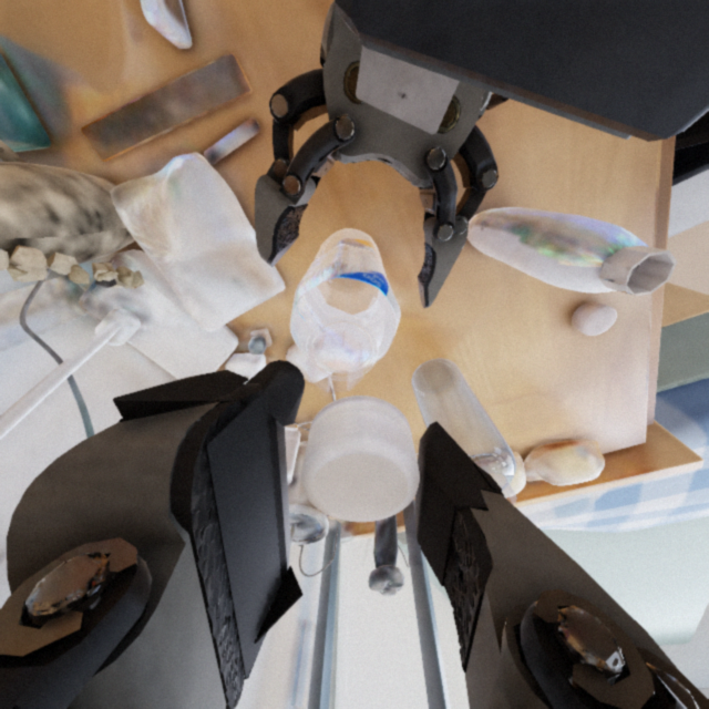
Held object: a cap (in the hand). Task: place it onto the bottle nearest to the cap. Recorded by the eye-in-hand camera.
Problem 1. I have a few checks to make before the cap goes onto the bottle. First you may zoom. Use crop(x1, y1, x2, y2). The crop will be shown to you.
crop(250, 330, 490, 570)
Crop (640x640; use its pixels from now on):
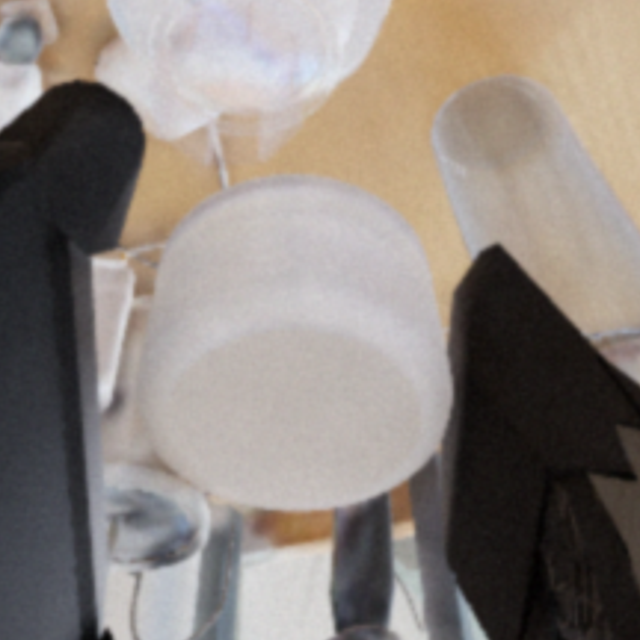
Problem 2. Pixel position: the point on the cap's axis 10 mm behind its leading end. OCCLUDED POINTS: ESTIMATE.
[293, 354]
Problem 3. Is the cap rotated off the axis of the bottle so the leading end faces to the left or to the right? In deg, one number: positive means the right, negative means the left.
1
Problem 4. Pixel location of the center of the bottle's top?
[226, 107]
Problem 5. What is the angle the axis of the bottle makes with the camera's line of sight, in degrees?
35
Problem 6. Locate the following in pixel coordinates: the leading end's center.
[293, 282]
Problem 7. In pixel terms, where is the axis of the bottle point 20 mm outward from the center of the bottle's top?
[216, 195]
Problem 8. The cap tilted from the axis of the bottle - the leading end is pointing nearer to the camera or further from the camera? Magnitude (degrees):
5° further
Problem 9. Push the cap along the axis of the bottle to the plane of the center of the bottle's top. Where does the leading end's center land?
[290, 106]
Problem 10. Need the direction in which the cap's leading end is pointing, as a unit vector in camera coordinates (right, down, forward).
[0.02, -0.44, 0.90]
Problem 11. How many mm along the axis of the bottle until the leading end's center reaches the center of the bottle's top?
34.5 mm
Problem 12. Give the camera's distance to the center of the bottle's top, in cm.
10.9 cm
